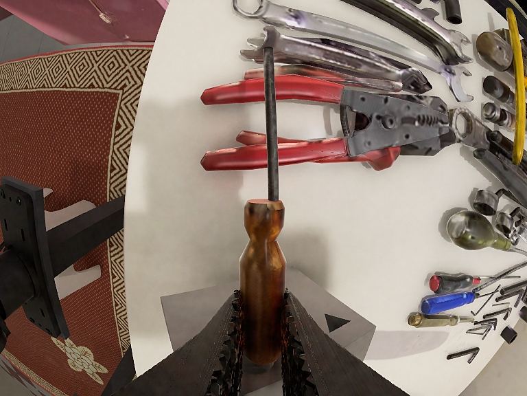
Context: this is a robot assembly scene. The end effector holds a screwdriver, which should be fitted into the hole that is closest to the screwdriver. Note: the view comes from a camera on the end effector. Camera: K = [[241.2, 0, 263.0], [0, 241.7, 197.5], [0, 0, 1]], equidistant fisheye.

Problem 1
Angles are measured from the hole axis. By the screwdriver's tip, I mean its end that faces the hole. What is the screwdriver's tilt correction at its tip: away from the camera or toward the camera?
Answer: The tip needs 6° away from the camera.

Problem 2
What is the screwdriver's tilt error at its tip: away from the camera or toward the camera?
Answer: The tip is off by 6° toward the camera.

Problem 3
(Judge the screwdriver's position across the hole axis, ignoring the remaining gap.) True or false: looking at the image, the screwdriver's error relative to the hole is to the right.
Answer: True

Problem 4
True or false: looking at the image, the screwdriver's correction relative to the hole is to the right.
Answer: False
